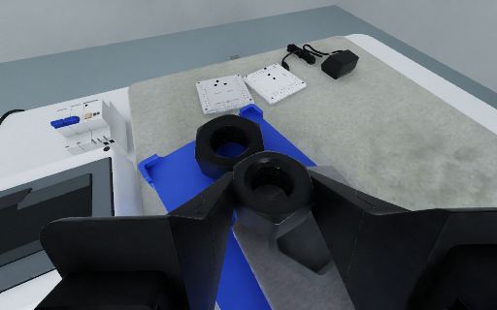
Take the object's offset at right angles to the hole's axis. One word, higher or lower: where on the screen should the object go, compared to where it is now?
lower
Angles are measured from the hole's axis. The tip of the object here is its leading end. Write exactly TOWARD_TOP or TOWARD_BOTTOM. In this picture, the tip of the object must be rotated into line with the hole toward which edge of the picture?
TOWARD_TOP
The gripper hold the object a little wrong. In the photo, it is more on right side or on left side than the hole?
Left side
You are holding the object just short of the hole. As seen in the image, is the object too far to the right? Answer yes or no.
No
